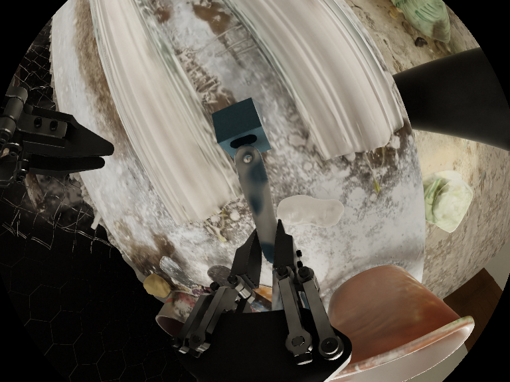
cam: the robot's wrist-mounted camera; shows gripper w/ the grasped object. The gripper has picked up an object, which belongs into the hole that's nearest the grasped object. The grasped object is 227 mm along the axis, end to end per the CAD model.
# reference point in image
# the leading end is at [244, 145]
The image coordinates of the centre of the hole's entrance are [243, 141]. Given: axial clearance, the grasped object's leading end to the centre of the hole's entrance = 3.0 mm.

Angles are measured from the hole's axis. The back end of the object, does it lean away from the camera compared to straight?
Yes
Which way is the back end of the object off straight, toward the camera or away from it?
Away from the camera, by 4.2°.
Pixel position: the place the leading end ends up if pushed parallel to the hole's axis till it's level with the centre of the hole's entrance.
[243, 142]
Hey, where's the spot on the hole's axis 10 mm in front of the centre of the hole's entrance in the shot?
[246, 150]
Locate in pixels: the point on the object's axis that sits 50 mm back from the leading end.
[259, 196]
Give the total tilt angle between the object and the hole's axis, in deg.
4.3°
